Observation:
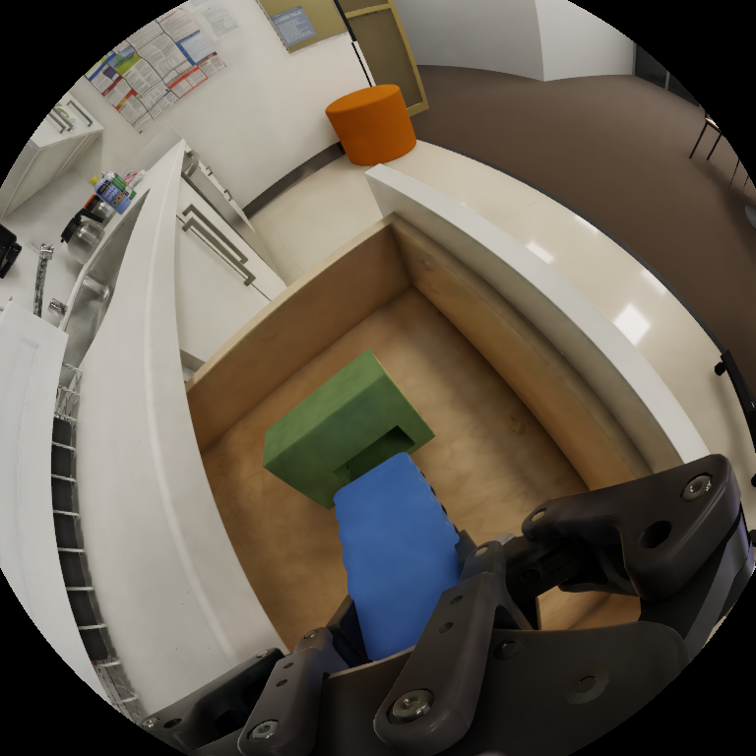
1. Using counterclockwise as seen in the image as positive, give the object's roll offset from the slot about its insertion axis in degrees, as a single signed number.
-5.7
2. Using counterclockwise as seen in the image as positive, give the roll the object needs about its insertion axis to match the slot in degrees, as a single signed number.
5.7
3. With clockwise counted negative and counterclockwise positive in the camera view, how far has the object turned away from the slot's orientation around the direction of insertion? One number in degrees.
-5.7°
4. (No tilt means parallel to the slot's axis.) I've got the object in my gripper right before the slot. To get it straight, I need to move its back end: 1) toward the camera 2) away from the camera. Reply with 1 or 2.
2
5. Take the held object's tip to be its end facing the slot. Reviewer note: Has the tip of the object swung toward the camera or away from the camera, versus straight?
The tip has swung 9.6° away from the camera.
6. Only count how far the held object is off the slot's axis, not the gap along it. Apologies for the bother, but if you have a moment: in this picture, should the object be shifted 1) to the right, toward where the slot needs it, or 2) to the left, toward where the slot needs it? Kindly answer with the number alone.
1
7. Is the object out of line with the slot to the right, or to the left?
left
